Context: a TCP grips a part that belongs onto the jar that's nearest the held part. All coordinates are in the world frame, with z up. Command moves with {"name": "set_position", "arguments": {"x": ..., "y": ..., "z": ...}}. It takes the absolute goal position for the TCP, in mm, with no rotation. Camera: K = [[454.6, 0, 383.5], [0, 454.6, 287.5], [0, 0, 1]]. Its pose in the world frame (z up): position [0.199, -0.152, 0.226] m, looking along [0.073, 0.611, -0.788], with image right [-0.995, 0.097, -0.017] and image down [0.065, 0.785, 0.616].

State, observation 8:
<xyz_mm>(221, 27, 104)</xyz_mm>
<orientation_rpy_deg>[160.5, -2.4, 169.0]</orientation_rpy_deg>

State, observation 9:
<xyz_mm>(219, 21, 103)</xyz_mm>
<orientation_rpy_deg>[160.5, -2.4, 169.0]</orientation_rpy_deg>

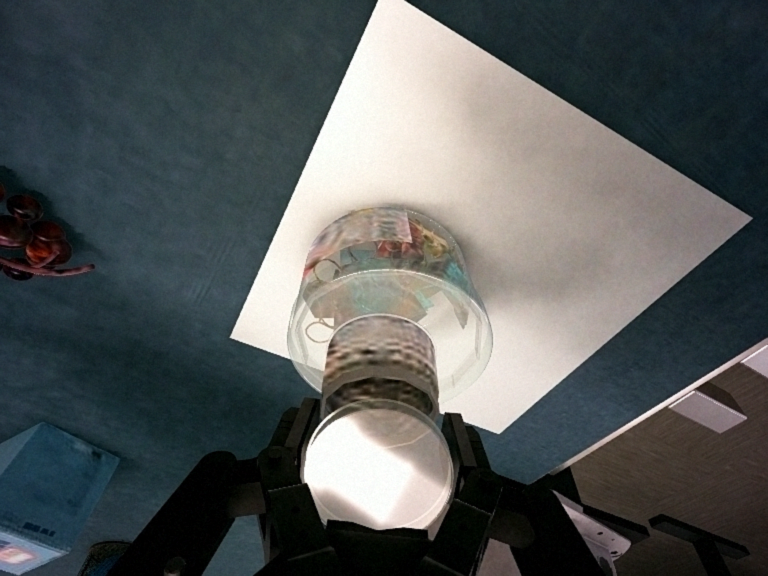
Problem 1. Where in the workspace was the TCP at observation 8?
(221, 27, 104)

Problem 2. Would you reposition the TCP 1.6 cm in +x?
{"name": "set_position", "arguments": {"x": 235, "y": 21, "z": 103}}
